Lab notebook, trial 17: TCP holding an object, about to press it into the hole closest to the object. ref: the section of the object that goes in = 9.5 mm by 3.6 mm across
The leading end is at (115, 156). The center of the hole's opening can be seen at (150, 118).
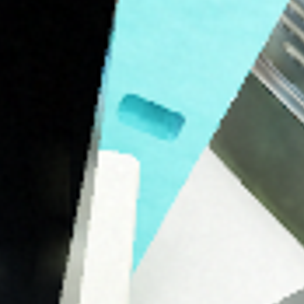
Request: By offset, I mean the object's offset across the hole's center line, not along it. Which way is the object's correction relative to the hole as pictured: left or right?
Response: Right
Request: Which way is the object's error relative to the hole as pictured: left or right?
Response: Left
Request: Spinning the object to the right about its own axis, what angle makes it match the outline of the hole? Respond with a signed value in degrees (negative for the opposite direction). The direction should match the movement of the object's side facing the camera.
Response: 10
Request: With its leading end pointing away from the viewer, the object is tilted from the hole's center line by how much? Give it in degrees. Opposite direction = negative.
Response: -2
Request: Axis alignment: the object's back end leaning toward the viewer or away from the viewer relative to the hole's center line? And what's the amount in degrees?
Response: away, 2°
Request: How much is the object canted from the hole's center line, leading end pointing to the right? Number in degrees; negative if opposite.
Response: -6
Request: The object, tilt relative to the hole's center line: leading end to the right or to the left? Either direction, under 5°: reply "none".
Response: left
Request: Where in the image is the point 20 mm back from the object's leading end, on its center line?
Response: (105, 237)
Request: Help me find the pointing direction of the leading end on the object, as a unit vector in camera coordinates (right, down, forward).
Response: [0.05, -0.80, 0.60]
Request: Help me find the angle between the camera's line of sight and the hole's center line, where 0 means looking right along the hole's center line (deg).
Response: 37°
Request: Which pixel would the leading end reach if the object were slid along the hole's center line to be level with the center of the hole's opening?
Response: (126, 115)
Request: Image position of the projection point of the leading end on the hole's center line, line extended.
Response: (140, 159)
